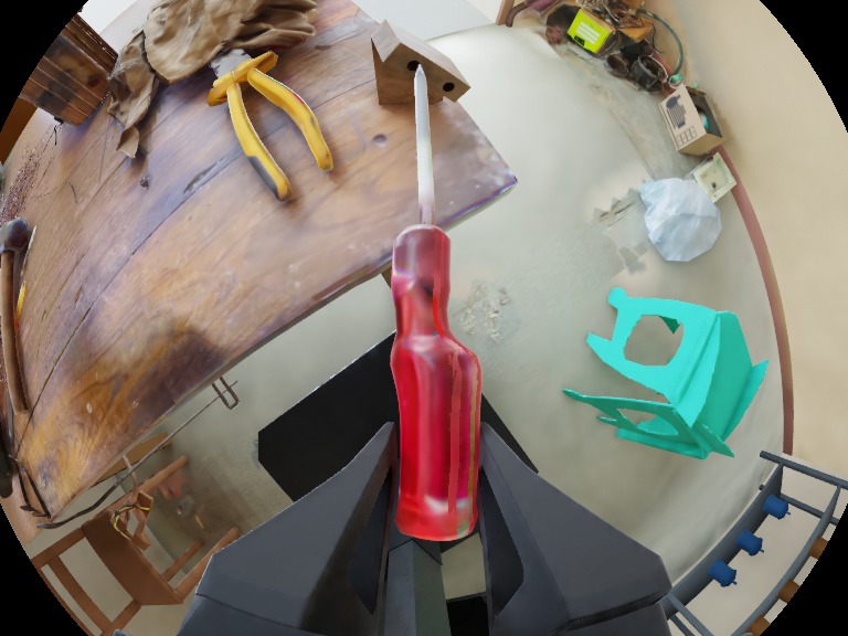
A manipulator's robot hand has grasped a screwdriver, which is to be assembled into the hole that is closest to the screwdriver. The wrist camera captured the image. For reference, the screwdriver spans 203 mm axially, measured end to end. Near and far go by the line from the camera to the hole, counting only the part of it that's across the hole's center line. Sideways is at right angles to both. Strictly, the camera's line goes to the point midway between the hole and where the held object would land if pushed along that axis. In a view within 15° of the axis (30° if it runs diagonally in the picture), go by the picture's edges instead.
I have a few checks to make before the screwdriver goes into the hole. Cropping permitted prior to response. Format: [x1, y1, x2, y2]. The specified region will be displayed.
[370, 20, 490, 140]
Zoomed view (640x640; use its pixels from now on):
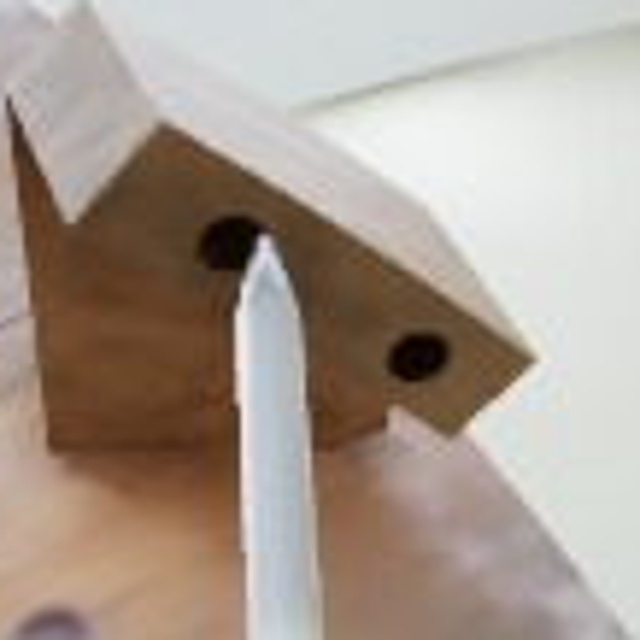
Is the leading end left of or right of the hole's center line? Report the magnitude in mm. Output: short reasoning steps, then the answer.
Leading end at (264, 244), hole at (232, 244)
Gap along the axis ≈ 1.8 mm
Pushed straight in, it lands at (259, 236)
Its miss has a component of 27.2 px right
Scale that way ≈ 10.46 px/mm
Offset = 27.2 / 10.46 = 2.6 mm
So: 2.6 mm right
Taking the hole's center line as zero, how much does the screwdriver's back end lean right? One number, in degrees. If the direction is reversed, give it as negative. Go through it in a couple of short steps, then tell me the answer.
Leading end at (264, 244)
50 mm back along its center line: (272, 608)
If it were straight, that would be at (435, 544)
The difference has a component of 175.1 px left
At about 12.93 px/mm, that's 175.1 / 12.93 = 13.5 mm
Its back end leans asin(13.5 / 50) = 16° that way, so its leading end points right
So: -16
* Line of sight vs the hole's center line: 32°
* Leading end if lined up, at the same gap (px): (237, 252)
